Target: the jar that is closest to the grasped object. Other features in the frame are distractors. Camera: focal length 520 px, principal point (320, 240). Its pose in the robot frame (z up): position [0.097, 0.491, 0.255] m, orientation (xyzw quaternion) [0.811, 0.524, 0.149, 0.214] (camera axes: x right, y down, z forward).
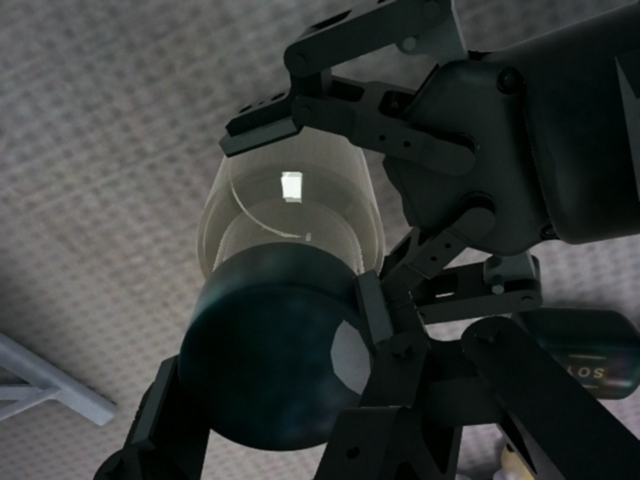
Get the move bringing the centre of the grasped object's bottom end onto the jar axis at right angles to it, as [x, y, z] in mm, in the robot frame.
[-2.6, 2.4, 0.0]
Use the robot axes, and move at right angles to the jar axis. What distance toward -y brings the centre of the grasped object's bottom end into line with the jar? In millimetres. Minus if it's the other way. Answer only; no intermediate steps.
-2
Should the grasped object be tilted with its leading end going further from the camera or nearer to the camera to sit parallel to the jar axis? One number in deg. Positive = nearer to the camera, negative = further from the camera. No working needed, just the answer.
7
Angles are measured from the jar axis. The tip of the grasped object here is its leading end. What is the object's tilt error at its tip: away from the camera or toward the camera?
The tip is off by 7° away from the camera.
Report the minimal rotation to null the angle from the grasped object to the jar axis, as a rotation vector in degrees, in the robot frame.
[4, 6, 0]
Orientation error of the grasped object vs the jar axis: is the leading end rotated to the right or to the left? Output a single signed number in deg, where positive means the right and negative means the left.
-1
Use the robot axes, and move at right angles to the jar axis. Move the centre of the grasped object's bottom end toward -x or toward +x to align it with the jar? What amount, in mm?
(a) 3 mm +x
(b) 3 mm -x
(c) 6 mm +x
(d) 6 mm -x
b
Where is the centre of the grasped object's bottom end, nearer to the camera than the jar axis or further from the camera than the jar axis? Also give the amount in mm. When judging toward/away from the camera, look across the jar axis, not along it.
Further, 3 mm
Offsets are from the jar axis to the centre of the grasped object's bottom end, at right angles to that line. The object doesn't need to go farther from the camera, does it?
No, it doesn't.
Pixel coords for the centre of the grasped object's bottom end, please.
(284, 322)
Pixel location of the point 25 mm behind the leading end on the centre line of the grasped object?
(282, 368)
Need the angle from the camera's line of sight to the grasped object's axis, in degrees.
33°
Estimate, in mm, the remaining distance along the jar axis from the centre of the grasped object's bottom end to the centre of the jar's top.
6 mm
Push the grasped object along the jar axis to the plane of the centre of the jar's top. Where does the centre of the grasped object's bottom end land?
(284, 311)
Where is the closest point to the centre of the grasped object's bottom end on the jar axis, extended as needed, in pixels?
(287, 314)
